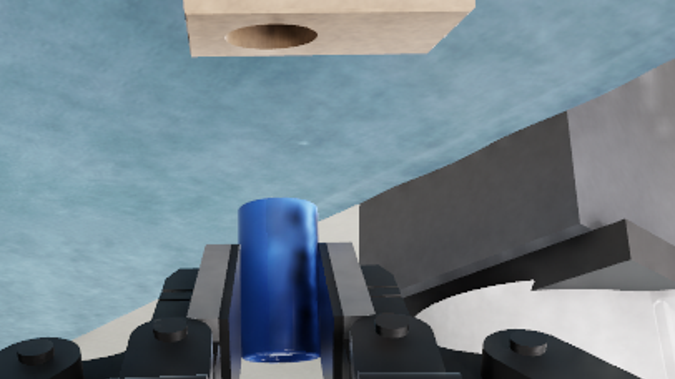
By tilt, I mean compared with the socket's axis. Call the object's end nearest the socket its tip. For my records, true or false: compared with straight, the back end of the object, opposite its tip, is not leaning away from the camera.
True
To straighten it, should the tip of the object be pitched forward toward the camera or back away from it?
The tip should be pitched forward toward the camera.
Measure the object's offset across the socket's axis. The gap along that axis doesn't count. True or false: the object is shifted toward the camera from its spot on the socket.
False
